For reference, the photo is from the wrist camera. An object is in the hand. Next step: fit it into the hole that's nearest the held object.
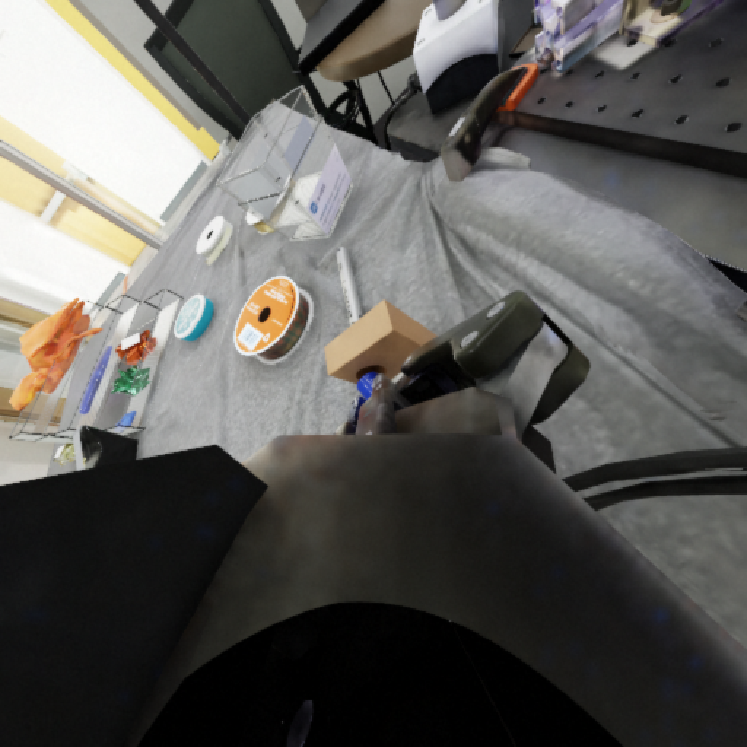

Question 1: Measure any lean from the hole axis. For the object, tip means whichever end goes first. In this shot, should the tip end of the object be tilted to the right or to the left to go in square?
It should be tilted to the right.

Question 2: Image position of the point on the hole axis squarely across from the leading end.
(373, 380)

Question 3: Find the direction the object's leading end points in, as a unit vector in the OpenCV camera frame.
[-0.56, -0.66, 0.50]

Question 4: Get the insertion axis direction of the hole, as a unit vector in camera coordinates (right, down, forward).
[-0.19, -0.86, 0.48]

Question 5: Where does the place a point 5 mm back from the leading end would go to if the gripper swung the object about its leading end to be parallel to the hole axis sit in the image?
(368, 387)

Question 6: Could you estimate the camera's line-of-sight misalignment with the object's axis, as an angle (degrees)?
61

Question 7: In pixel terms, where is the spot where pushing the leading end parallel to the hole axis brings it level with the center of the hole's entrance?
(365, 373)

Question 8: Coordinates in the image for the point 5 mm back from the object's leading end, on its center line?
(371, 386)

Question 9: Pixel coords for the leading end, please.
(367, 381)

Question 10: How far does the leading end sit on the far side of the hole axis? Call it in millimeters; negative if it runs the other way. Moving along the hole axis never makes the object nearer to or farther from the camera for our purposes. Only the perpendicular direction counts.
-1.2

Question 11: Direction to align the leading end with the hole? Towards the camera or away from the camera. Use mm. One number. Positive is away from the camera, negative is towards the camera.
+1.2

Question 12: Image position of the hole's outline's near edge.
(369, 365)
